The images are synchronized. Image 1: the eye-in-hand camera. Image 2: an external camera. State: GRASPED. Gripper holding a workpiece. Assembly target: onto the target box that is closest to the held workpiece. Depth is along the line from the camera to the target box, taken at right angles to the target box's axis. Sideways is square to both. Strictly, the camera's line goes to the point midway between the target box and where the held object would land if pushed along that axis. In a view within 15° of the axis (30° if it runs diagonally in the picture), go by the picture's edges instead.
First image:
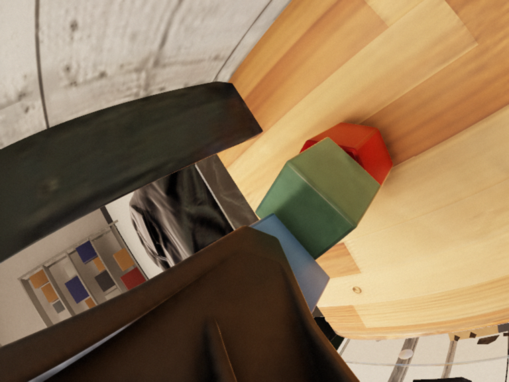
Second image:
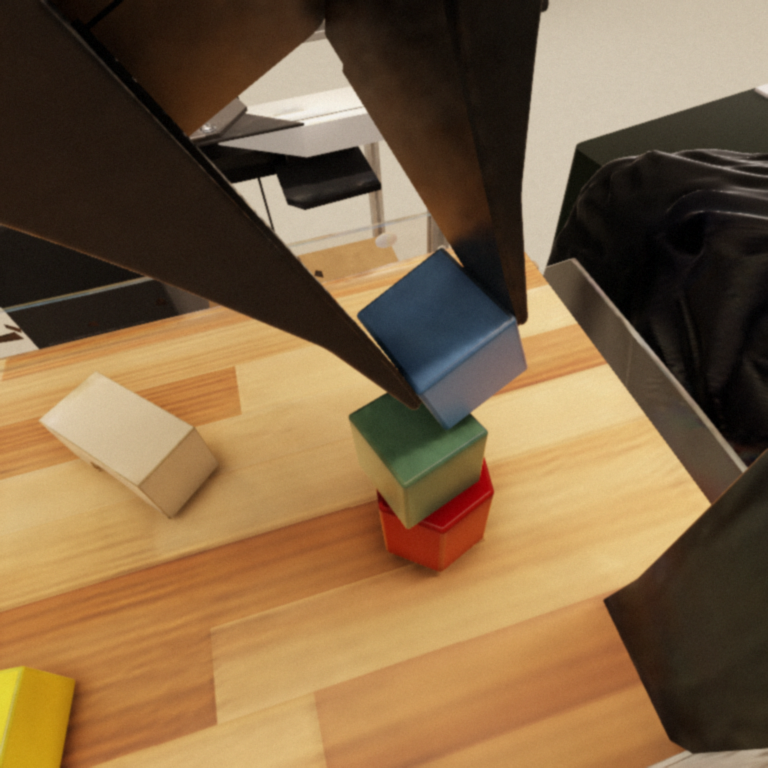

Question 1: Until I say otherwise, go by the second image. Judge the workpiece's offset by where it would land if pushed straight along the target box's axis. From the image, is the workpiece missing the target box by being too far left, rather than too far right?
No
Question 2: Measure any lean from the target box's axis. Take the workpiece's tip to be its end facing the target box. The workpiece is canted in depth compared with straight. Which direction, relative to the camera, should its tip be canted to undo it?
Toward the camera
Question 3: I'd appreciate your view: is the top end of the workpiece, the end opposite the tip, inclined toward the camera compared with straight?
Yes
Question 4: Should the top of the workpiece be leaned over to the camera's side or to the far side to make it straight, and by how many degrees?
To the far side, 14 degrees.
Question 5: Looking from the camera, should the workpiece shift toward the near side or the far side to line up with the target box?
Near side
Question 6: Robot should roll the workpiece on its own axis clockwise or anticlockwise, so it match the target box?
anticlockwise
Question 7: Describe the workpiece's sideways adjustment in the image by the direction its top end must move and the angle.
Right, 15°
